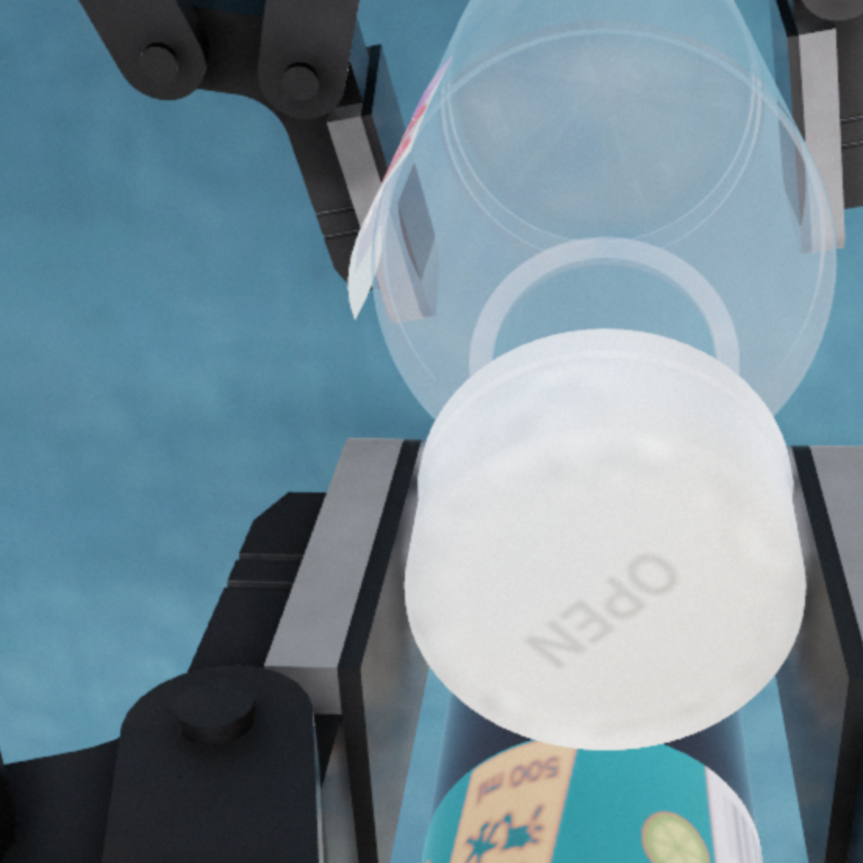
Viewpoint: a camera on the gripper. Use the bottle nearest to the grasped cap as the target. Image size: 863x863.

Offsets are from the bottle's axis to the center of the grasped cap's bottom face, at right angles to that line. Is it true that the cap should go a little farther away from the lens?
Yes
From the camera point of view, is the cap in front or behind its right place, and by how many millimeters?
In front, 2.8 mm
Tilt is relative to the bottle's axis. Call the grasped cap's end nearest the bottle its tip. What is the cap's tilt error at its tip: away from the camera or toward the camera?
The tip is off by 7° toward the camera.
